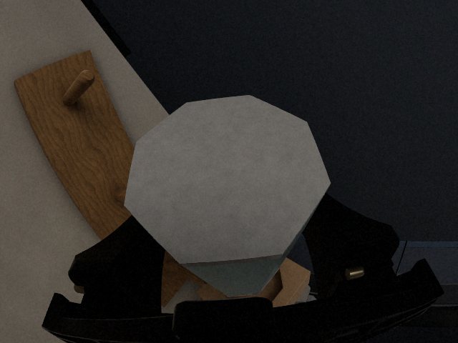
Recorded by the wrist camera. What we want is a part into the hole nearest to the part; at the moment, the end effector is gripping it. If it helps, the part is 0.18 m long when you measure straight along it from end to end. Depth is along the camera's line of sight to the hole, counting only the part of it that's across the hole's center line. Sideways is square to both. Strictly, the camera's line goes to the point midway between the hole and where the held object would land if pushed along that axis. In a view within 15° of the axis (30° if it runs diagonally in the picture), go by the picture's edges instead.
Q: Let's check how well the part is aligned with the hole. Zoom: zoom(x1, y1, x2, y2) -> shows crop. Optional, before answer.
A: zoom(70, 60, 350, 340)
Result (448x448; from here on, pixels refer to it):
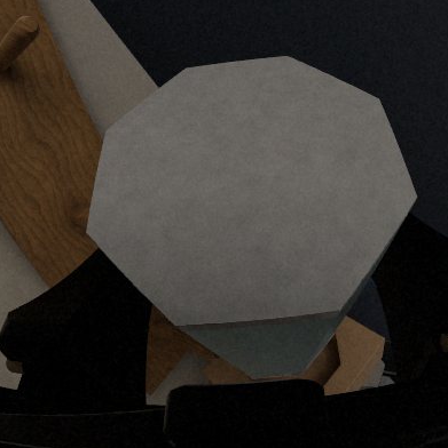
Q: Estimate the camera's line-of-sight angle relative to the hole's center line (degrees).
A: 20
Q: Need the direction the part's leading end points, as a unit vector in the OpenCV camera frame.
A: [0.08, 0.56, 0.82]
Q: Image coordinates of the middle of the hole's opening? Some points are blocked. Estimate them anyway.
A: x=292, y=354
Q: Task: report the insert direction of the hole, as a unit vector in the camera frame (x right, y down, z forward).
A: [0.26, 0.69, 0.67]
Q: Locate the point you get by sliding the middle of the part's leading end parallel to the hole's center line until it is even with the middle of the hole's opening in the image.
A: x=292, y=355
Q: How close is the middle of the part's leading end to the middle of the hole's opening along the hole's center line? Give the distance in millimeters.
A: Can't tell exactly at this size: about 65 to 99 mm. A closer look would settle it.
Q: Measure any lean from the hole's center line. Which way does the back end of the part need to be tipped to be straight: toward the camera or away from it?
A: The back end needs to be tipped away from the camera.
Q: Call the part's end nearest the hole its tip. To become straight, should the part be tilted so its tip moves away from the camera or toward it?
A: It should be tilted so its tip moves toward the camera.
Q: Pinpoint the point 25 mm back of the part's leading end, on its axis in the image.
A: x=270, y=312
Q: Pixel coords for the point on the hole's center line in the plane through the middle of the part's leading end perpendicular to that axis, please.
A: x=271, y=320
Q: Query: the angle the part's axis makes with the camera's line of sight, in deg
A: 12
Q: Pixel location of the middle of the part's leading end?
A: x=272, y=320
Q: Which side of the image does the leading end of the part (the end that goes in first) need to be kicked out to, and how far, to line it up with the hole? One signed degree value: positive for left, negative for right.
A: -4°
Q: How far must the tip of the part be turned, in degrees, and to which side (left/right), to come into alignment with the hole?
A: 4 degrees, right
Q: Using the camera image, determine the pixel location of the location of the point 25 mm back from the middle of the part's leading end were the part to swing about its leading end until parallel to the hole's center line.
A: x=263, y=305
